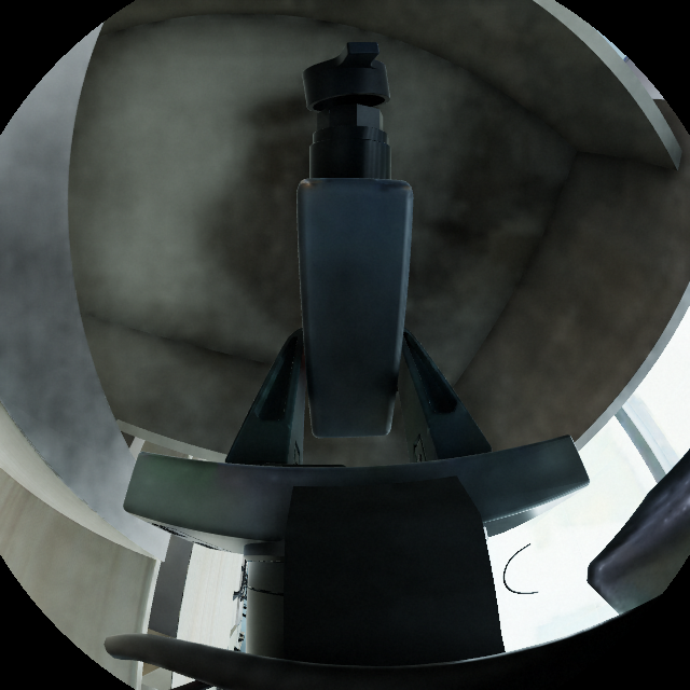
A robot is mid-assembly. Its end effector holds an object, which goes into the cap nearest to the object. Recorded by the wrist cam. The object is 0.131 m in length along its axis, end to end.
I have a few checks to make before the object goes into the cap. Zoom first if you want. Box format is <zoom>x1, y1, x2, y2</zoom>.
<zoom>180, 50, 450, 320</zoom>
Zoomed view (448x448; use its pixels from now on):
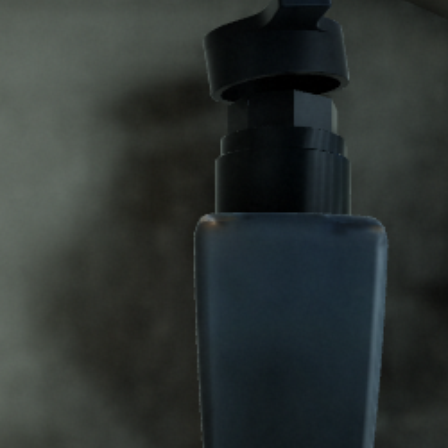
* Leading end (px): (283, 107)
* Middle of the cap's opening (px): (280, 89)
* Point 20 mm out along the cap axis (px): (291, 169)
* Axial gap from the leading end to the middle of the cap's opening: 4 mm
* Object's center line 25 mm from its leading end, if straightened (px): (296, 204)
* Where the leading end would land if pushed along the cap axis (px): (281, 92)
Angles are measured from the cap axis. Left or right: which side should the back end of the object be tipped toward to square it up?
Right
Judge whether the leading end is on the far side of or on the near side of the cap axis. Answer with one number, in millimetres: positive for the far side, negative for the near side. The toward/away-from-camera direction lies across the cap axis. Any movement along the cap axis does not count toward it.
+4
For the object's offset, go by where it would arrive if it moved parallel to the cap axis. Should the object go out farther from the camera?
No
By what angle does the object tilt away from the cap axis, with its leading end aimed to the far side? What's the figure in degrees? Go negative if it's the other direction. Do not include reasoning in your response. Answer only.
+7
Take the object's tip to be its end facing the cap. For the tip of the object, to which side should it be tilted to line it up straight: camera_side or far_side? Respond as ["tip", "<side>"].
["tip", "camera_side"]
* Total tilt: 10 degrees
